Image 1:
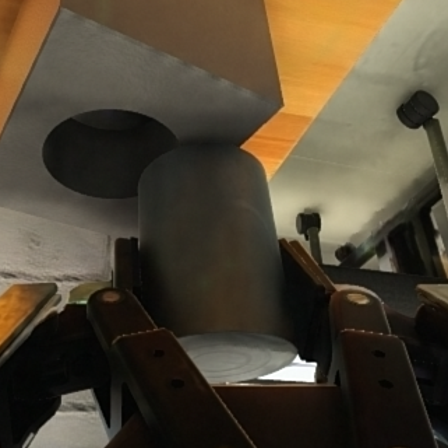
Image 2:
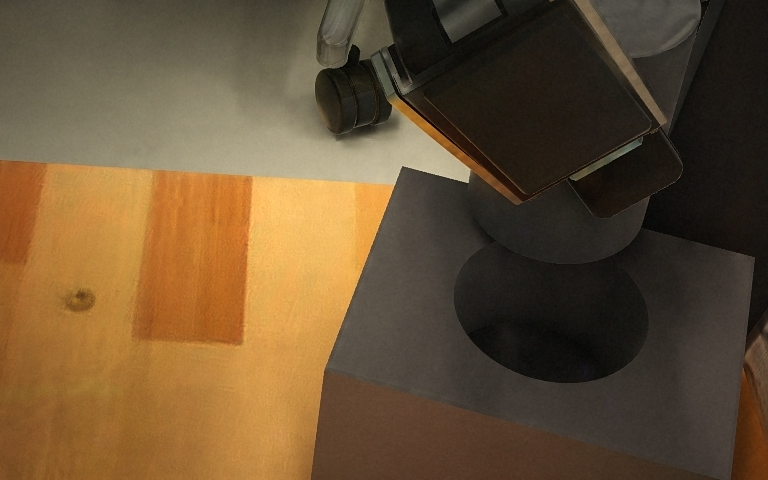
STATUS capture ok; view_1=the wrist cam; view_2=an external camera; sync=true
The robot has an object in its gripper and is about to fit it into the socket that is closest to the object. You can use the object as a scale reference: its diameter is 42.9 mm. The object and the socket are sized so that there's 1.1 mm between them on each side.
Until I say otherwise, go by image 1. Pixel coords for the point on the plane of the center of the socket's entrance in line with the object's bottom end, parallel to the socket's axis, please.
(200, 177)

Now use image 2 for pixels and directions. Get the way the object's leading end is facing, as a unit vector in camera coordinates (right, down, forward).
[-0.07, 0.69, 0.72]

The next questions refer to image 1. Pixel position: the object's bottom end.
(201, 186)

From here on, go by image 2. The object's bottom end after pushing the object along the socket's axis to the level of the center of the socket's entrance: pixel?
(552, 210)

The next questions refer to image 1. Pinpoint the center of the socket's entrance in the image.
(112, 159)

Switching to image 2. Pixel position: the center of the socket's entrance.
(551, 305)

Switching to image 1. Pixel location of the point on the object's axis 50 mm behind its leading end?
(214, 323)

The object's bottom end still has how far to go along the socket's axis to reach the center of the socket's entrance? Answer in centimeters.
0.3 cm

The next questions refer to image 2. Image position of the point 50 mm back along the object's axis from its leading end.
(591, 35)

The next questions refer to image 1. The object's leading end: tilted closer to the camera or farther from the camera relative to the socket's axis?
Farther

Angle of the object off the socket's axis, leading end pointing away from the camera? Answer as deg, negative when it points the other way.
2.1

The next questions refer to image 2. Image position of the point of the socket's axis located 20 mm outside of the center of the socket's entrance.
(568, 244)

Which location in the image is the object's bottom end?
(555, 200)

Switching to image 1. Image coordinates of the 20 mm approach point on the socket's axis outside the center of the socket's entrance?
(111, 211)

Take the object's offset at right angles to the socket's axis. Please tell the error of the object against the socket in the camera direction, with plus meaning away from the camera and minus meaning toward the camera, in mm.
+12 mm

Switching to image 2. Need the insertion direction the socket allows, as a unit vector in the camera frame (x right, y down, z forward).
[-0.11, 0.69, 0.71]

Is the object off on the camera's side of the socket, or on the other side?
the other side

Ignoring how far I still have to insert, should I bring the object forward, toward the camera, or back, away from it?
I should bring it forward.
